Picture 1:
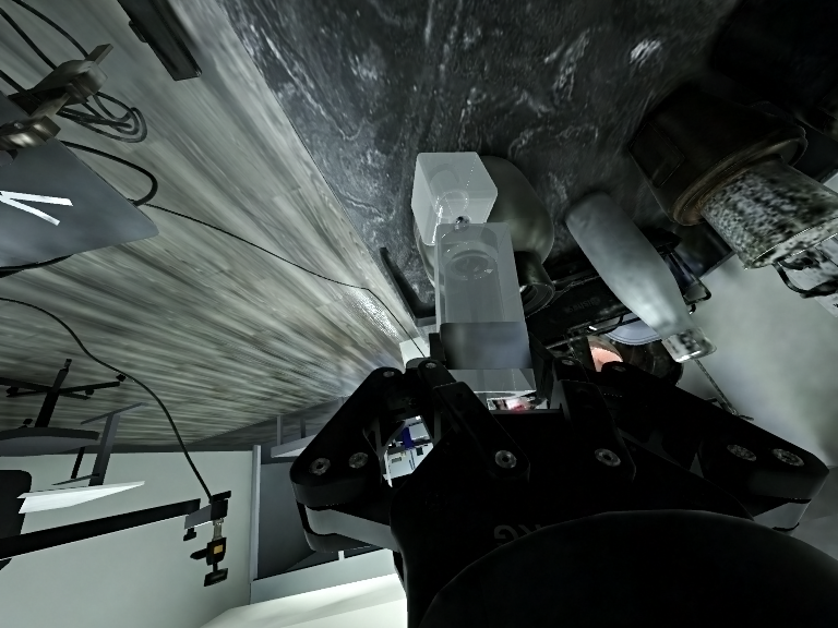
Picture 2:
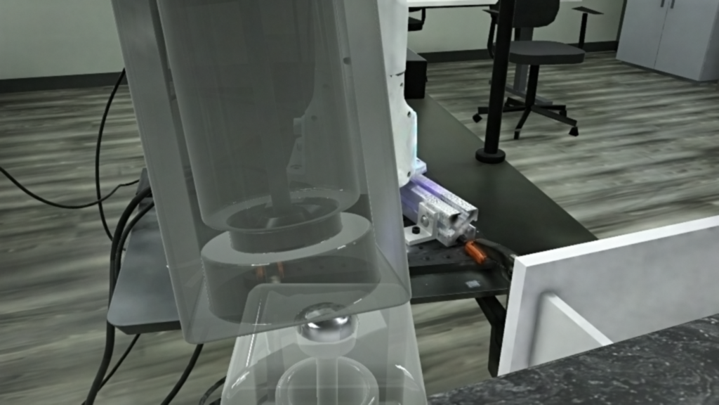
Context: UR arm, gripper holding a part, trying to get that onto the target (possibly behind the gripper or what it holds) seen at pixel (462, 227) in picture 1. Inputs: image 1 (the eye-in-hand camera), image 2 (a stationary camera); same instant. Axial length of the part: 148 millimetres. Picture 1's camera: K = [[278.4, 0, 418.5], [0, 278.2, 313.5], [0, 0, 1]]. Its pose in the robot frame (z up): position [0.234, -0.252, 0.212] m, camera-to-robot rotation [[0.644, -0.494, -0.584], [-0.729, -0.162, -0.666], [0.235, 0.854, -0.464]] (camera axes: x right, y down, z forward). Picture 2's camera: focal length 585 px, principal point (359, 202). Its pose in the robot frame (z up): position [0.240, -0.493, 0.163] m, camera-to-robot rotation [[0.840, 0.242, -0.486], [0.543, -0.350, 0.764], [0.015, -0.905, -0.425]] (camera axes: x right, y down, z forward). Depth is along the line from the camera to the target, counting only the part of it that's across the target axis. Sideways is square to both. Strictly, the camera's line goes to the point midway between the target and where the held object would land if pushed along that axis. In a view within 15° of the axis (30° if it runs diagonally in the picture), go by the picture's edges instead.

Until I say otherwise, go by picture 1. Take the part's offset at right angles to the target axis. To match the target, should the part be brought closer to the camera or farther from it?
Closer
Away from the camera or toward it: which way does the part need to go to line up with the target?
toward
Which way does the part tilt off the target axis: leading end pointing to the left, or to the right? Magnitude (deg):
14° right
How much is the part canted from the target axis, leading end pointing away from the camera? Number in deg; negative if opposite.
-1
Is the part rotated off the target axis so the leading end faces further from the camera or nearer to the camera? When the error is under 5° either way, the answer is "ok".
ok
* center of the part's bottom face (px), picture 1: (467, 244)
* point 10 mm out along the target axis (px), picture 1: (466, 237)
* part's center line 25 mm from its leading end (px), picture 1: (470, 275)
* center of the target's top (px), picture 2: (326, 312)
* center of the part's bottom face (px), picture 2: (295, 285)
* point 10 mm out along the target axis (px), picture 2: (326, 278)
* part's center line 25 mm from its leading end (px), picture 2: (278, 183)
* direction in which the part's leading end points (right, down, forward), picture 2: [0.13, 0.96, 0.23]
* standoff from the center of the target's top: 9.7 mm
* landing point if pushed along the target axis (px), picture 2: (296, 319)
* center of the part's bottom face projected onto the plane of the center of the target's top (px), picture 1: (463, 234)
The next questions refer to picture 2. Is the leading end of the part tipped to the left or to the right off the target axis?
right
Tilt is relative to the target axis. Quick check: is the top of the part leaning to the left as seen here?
Yes.
